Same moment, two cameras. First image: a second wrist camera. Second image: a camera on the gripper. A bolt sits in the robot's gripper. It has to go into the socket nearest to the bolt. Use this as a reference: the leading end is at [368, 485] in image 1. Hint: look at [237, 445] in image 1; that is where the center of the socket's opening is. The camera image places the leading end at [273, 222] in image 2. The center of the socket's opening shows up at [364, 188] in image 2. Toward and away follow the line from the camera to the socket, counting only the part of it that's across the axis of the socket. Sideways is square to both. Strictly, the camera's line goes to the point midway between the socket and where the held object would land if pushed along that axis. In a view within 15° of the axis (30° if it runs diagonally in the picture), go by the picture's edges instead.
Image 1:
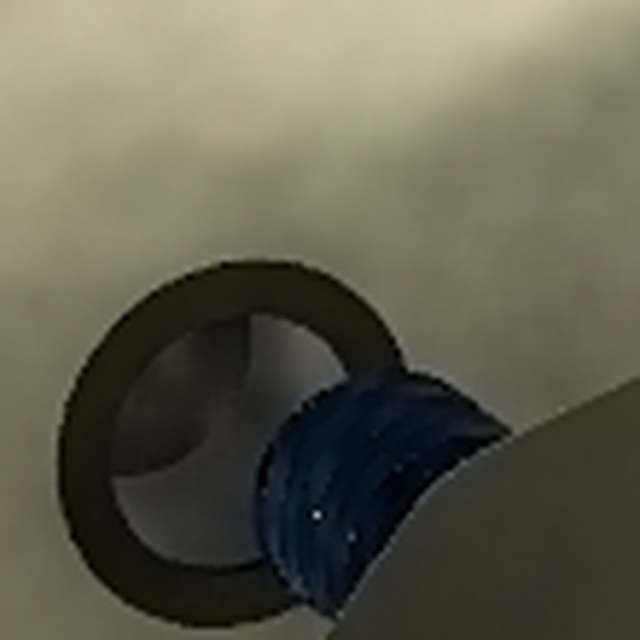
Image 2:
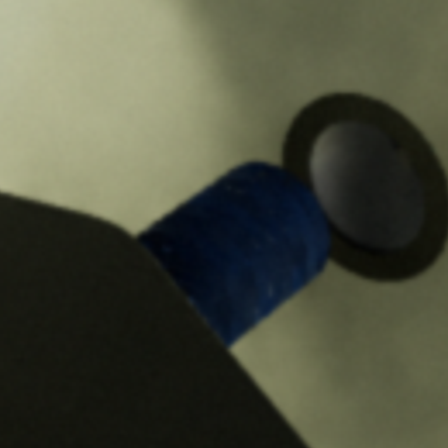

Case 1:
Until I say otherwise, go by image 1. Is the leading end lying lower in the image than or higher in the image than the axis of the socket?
Higher
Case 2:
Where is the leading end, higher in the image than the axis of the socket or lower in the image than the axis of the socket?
Higher
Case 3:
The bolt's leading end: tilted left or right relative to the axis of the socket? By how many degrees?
1° left
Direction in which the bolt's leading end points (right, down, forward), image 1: [-0.38, -0.19, 0.91]
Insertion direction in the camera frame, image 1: [-0.37, -0.18, 0.91]
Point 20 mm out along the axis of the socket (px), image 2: [178, 333]
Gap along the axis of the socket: 8.3 mm
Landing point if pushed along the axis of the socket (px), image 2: [345, 168]
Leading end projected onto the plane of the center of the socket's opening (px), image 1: [271, 404]
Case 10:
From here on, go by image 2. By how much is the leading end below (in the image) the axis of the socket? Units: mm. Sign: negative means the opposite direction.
-1.7
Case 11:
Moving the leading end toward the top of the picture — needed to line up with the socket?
No
